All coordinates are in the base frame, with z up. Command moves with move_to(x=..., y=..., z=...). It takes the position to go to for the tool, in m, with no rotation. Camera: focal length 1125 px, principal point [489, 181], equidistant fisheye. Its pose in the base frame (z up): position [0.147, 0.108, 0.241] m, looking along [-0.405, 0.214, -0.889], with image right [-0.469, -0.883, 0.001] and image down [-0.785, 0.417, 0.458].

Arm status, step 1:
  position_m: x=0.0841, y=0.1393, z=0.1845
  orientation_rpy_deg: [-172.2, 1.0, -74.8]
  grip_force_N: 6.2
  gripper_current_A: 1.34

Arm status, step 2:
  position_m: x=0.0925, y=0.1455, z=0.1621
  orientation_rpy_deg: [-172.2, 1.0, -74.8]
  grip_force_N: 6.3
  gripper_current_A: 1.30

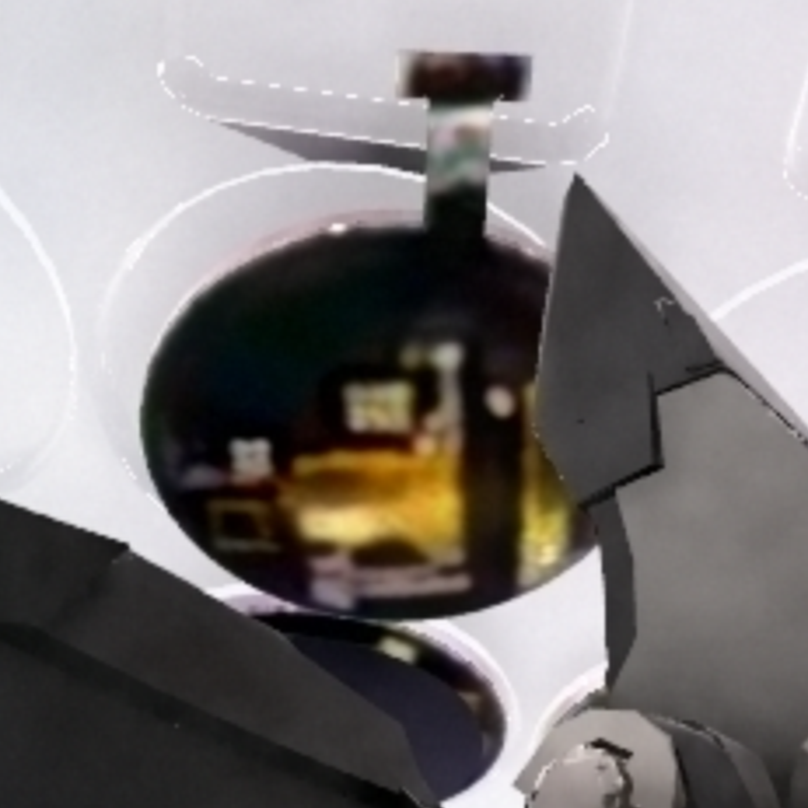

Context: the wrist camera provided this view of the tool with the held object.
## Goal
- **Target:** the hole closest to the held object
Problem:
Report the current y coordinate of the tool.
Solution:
0.1455
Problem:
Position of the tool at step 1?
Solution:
x=0.0841, y=0.1393, z=0.1845
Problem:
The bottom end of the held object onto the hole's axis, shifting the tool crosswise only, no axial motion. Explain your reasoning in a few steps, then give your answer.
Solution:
Now at x=0.0925, y=0.1455, z=0.1621
Move by x=0.0023, y=0.0041, z=0.0000
x: 0.0925 + 0.0023 = 0.0948
y: 0.1455 + 0.0041 = 0.1496
z: 0.1621 + 0.0000 = 0.1621
Answer: move_to(x=0.0948, y=0.1496, z=0.1621)
